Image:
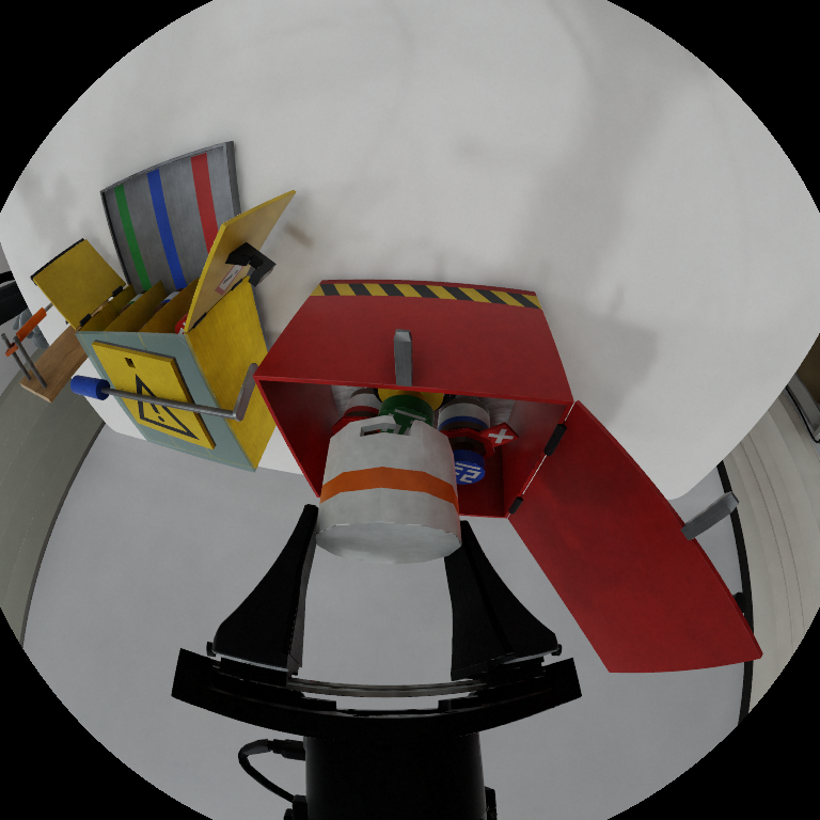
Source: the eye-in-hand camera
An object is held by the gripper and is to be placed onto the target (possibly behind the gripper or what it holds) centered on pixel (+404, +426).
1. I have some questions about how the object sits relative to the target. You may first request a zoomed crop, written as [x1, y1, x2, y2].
[290, 340, 530, 580]
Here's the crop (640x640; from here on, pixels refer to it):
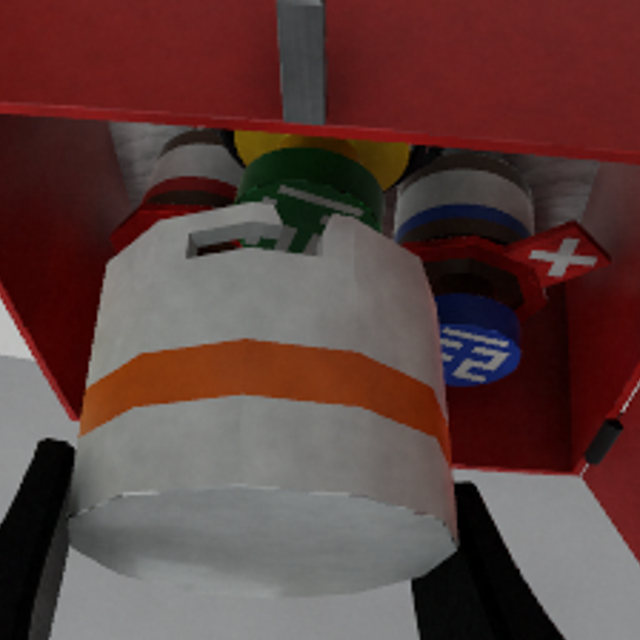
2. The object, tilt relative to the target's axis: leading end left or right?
left
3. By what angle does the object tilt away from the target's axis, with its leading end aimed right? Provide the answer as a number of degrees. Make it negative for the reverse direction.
-8
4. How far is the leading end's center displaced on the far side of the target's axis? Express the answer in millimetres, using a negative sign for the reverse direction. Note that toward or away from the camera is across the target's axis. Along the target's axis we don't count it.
-7.5
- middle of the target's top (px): x=305, y=232
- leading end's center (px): x=268, y=309
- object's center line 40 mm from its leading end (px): x=261, y=508
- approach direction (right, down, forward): [0.13, -0.74, 0.66]
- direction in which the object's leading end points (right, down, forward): [-0.01, -0.75, 0.66]
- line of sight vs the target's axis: 52°
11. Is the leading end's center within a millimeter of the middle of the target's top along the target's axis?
no
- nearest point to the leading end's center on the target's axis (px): x=286, y=333
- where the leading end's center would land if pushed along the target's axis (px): x=288, y=206
